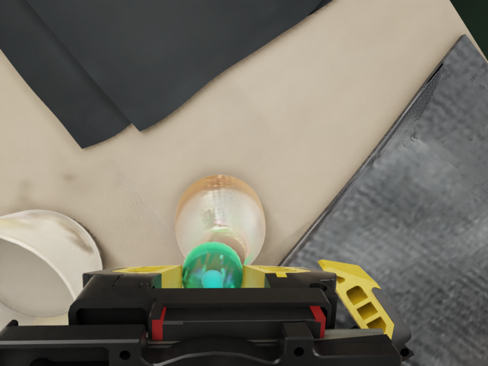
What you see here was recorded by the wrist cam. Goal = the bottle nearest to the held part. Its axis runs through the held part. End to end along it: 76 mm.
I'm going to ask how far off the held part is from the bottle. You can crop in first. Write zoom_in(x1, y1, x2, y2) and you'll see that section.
zoom_in(150, 210, 270, 330)
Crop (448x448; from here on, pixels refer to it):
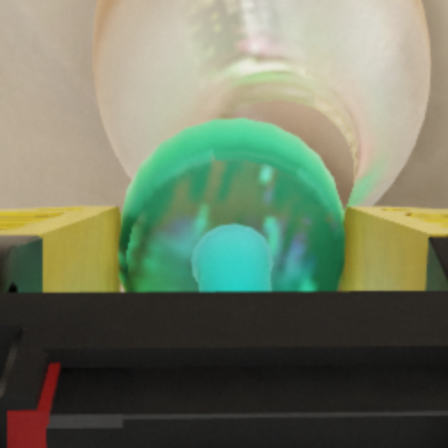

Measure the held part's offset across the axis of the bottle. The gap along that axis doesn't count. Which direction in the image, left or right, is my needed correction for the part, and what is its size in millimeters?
Right, 7 mm

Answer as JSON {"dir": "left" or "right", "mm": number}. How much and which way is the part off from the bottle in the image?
{"dir": "left", "mm": 7}

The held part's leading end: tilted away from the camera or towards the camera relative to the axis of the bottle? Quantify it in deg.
0 deg

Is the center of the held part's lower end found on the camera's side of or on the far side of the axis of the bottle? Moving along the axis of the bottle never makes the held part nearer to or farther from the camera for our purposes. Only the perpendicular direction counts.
far side

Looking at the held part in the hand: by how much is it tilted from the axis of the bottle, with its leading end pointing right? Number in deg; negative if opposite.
+1
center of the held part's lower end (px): x=232, y=221
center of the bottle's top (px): x=276, y=175
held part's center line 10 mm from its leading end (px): x=232, y=252
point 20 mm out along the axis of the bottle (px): x=284, y=232
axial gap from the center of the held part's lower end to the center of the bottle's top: 11 mm
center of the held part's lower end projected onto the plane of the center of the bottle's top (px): x=230, y=191
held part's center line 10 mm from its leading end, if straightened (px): x=234, y=252
